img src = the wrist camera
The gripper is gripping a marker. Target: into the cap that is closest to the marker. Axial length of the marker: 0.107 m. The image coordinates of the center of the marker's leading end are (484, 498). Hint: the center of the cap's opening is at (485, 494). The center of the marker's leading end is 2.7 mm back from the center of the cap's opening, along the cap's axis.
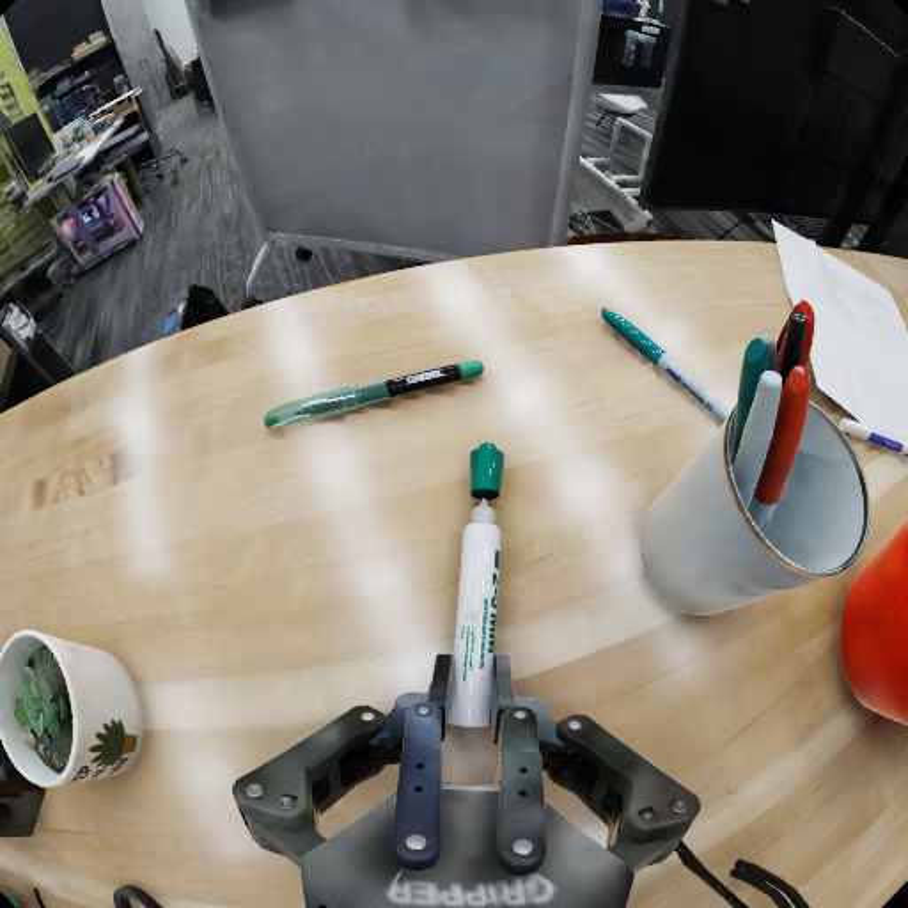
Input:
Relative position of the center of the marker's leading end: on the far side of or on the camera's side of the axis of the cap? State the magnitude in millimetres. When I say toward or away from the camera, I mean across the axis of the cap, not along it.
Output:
Hard to tell from this view: probably between 7 mm to the camera's side and 3 mm to the far side. I'd look again from closer, or from another side.
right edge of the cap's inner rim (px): (499, 495)
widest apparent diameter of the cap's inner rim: 28 px
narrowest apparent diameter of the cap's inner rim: 11 px
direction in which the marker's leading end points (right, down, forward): [0.08, -0.88, 0.47]
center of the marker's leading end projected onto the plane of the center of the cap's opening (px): (484, 493)
